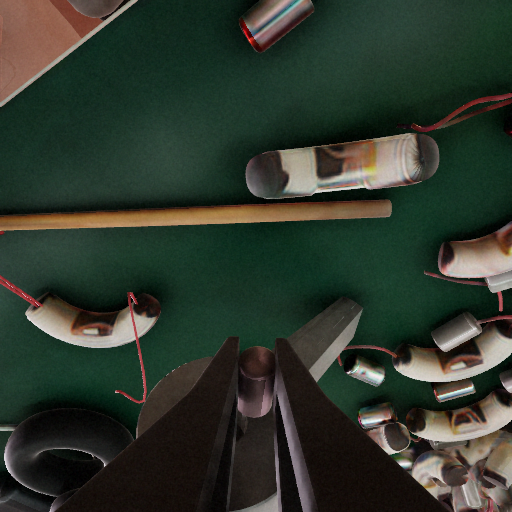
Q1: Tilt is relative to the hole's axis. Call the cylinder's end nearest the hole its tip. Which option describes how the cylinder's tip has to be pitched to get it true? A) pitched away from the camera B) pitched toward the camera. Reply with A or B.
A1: A
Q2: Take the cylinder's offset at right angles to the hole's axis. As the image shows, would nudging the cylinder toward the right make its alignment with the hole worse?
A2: Yes
